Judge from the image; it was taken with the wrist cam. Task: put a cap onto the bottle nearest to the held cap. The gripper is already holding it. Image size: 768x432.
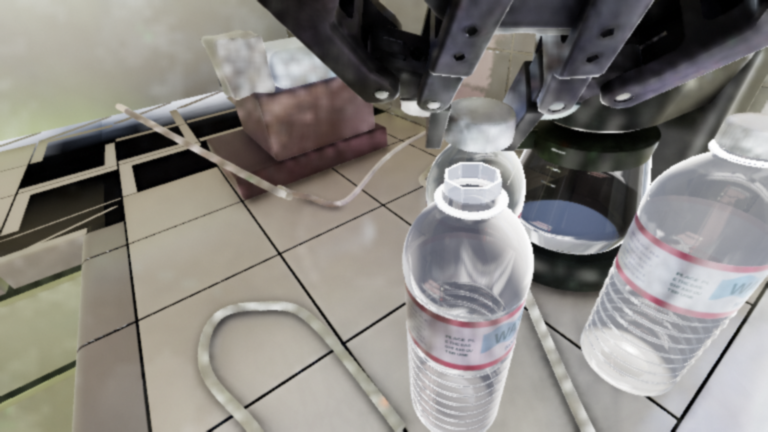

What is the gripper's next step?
Tilt the cap's tail end 5° left and 4° to the far side, pivoting on its lower end. Move the cap 1.34 cm to the near side. Then guide it straight on.
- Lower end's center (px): [476, 135]
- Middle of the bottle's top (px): [472, 174]
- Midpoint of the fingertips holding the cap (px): [469, 130]
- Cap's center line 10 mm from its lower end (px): [480, 113]
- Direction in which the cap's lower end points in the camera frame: [0.01, 0.75, 0.67]
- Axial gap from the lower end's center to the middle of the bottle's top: 1.18 cm
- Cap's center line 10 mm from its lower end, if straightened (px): [478, 112]
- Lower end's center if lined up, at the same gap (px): [474, 148]
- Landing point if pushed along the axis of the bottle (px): [474, 159]
